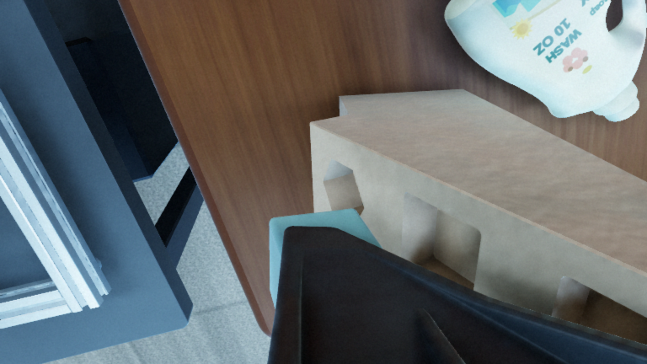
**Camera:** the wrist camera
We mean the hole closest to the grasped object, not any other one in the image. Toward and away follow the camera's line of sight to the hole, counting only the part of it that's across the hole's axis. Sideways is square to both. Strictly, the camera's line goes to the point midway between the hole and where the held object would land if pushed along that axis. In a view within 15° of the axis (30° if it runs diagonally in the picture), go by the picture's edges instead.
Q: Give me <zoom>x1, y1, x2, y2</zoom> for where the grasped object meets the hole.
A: <zoom>180, 34, 510, 364</zoom>
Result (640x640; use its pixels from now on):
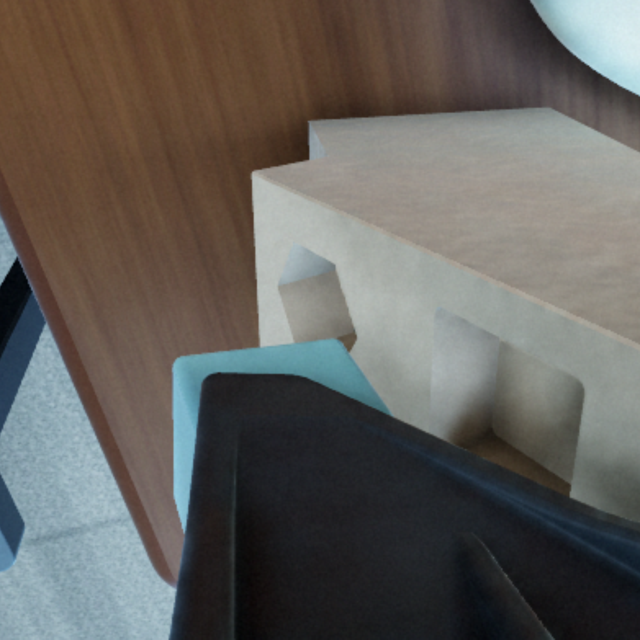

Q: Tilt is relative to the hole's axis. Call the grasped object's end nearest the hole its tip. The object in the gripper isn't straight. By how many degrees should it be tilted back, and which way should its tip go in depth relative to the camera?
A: 7.2°, tip away from the camera

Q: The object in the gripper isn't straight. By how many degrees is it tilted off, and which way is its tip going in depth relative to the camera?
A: 7.2°, tip toward the camera

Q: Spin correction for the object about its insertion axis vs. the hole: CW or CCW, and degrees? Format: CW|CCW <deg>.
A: CCW 5.0

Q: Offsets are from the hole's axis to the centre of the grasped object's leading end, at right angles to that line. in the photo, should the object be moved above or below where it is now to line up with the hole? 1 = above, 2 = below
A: 2

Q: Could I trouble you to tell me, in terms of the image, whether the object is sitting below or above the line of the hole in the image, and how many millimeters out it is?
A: Above, 3.2 mm

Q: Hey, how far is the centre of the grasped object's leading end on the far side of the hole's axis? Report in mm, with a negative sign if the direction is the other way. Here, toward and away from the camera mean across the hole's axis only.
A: 2.6
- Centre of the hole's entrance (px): [494, 427]
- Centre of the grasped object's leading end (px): [364, 456]
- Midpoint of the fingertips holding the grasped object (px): [253, 457]
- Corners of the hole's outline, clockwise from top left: [435, 303], [586, 383], [559, 562], [426, 460]
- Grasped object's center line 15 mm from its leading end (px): [253, 474]
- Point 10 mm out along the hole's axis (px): [439, 451]
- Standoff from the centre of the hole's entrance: 19.4 mm
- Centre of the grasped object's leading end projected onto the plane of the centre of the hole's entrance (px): [474, 410]
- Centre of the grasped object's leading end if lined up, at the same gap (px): [383, 476]
